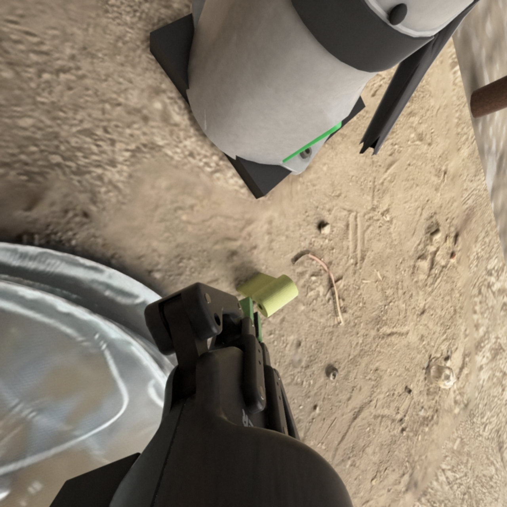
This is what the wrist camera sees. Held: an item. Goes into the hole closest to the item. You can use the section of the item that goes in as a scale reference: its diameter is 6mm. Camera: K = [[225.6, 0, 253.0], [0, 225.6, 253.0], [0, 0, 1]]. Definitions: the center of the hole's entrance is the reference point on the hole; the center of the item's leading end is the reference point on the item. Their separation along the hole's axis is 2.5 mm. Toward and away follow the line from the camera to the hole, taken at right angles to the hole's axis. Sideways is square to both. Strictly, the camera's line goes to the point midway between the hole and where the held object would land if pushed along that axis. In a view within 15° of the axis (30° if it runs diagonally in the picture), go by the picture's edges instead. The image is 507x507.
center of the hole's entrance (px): [259, 306]
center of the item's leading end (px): [255, 303]
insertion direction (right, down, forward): [0.81, -0.48, 0.35]
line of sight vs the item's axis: 72°
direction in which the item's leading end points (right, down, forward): [0.78, -0.47, 0.41]
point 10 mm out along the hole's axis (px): [250, 312]
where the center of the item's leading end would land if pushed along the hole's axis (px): [257, 301]
